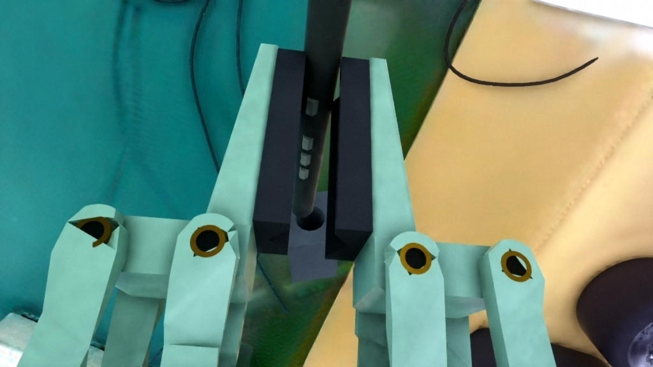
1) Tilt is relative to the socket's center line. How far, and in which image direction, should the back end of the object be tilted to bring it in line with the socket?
5° to the left

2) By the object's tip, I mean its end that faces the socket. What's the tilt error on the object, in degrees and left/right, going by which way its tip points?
5° left

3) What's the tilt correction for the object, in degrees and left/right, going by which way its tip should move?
5° right

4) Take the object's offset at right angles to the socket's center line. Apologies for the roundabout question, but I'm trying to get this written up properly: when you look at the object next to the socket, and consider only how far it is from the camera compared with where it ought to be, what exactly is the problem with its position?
It's too close to the camera

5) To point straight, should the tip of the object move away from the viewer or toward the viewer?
toward

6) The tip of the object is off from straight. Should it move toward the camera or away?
toward

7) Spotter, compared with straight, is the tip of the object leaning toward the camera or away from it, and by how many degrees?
Away from the camera, 6°

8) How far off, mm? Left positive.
4.0 mm

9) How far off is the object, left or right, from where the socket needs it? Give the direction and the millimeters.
4.0 mm left

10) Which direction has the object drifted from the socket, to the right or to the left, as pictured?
It has drifted to the left.
